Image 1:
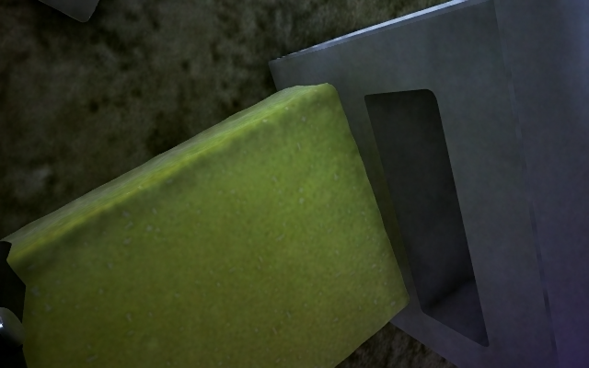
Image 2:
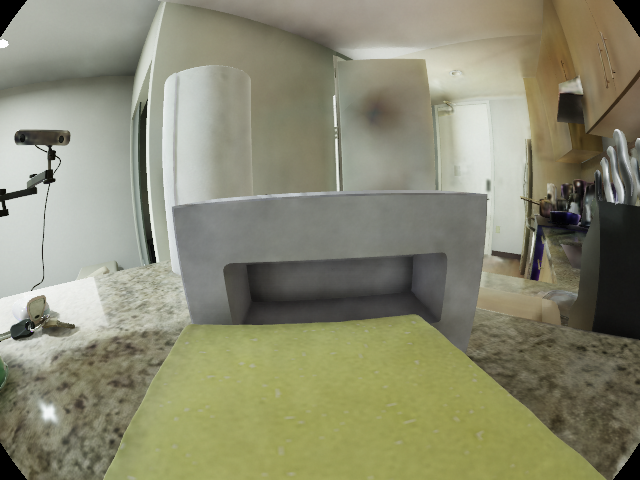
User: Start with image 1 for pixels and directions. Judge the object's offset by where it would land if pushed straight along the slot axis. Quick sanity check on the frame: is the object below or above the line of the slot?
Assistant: Above
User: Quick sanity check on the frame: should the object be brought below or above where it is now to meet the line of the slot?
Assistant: Below
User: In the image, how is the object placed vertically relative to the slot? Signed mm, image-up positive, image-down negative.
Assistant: +16 mm
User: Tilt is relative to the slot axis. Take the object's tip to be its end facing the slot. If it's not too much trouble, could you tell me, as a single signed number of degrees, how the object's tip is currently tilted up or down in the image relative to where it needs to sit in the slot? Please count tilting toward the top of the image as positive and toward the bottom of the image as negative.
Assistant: +7°
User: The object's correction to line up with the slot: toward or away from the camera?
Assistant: Toward
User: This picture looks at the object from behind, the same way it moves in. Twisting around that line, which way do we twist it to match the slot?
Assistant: Counterclockwise.
